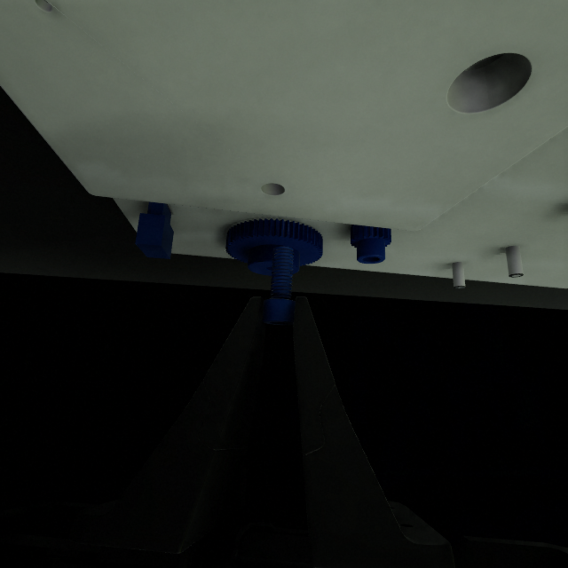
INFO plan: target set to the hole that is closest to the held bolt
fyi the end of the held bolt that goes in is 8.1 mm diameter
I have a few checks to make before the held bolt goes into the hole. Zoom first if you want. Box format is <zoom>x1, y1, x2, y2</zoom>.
<zoom>190, 130, 370, 310</zoom>
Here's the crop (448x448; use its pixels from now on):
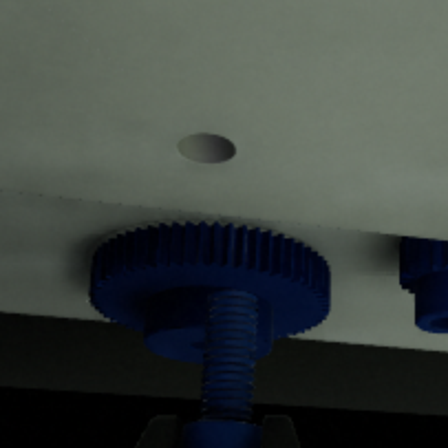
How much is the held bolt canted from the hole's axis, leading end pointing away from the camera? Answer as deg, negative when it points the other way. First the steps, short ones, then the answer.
If it were straight, the held bolt would be seen about 70° from end-on
It's seen about 71° from end-on
Its back end leans 71 - 70 = 1° farther from the camera, so its leading end points closer to the camera
Answer: -1
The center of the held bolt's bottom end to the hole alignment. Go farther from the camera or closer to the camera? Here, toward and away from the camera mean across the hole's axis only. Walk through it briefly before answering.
Leading end at (232, 298), hole at (206, 149)
Gap along the axis ≈ 22.9 mm
Pushed straight in, it lands at (238, 165)
Its miss has a component of 13.7 px farther from the camera
Scale that way ≈ 3.21 px/mm
Offset = 13.7 / 3.21 = 4.3 mm
Answer: Closer
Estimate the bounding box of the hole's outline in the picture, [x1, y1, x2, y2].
[177, 134, 235, 164]
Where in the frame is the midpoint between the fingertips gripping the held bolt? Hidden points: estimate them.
(225, 423)
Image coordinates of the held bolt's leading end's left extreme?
(206, 297)
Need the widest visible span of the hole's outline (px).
58
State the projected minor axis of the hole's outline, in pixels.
30
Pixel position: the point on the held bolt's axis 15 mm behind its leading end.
(227, 393)
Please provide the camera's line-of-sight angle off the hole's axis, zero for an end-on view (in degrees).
60
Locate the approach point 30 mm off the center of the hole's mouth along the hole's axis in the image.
(196, 332)
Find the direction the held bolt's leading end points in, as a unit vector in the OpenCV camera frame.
[0.05, -0.97, 0.23]
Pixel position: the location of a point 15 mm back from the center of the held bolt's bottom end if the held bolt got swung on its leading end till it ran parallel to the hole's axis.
(228, 392)
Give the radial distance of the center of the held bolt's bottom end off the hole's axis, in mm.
6.8
